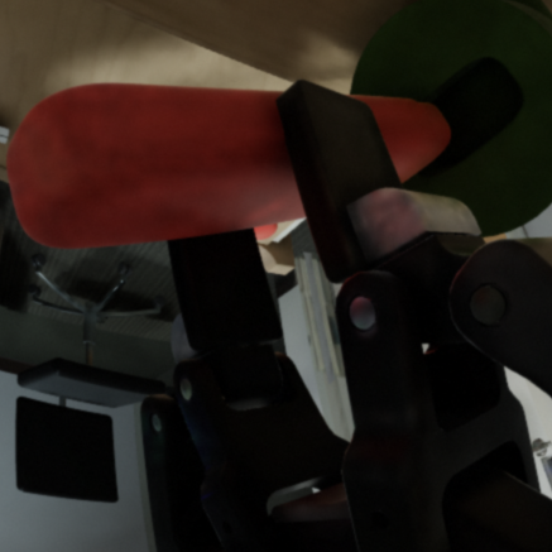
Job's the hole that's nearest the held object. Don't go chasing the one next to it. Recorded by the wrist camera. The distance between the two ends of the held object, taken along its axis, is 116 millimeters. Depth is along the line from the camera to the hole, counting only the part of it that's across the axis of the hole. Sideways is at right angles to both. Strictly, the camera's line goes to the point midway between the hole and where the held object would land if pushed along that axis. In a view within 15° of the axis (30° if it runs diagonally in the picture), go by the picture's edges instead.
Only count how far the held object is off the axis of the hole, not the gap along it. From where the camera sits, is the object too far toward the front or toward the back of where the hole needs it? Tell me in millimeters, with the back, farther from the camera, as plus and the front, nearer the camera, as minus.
+21.1 mm
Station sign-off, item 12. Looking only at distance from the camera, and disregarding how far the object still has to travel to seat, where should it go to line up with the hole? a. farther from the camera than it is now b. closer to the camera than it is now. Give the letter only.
b
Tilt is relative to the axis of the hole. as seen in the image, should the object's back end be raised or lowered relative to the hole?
it should be lowered.
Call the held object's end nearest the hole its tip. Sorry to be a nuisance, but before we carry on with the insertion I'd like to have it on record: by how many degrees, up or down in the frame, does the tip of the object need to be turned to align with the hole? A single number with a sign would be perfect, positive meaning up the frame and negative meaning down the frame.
+9°
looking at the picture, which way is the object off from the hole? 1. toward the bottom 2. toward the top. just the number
1
